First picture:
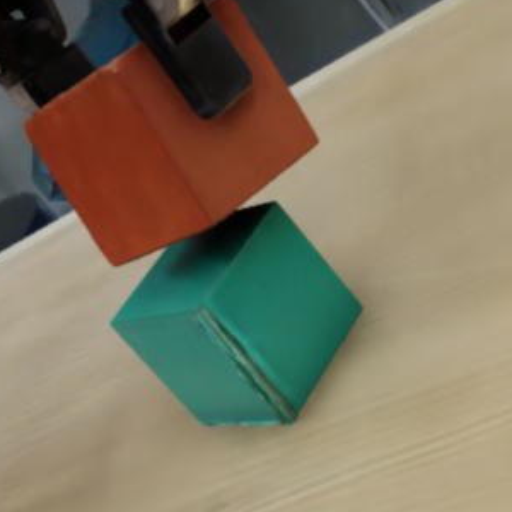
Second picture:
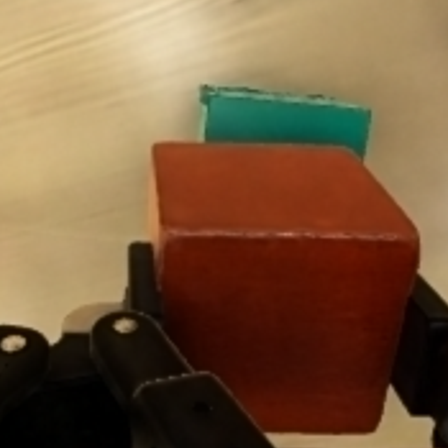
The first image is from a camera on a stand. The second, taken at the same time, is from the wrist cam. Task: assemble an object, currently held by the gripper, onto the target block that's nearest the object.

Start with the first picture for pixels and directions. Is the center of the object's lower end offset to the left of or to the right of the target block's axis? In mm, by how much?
15.8 mm right

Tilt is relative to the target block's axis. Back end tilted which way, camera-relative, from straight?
Away from the camera.

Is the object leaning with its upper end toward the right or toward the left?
Its upper end is leaning toward the right.

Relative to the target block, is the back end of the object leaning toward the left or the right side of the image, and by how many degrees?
Toward the right side, 8.7 degrees

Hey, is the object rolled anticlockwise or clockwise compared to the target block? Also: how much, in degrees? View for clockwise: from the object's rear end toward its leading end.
3.5° anticlockwise

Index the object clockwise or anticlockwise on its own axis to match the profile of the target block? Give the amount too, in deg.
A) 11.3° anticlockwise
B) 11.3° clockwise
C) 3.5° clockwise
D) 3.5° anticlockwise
C
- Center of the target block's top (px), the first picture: (191, 262)
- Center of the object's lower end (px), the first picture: (216, 207)
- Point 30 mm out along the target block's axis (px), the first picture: (125, 187)
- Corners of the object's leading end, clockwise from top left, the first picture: (112, 270), (217, 190), (322, 141), (214, 227)
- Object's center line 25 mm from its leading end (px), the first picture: (169, 133)
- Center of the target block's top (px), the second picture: (276, 181)
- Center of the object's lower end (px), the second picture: (240, 228)
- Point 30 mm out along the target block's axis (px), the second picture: (295, 201)
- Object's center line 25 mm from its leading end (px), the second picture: (257, 277)
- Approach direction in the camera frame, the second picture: [0.08, -0.18, 0.98]
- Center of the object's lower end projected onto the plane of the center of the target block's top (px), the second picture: (237, 222)
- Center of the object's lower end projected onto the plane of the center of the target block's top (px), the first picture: (233, 227)

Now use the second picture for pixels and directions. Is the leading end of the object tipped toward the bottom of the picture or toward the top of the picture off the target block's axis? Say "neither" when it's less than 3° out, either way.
Up
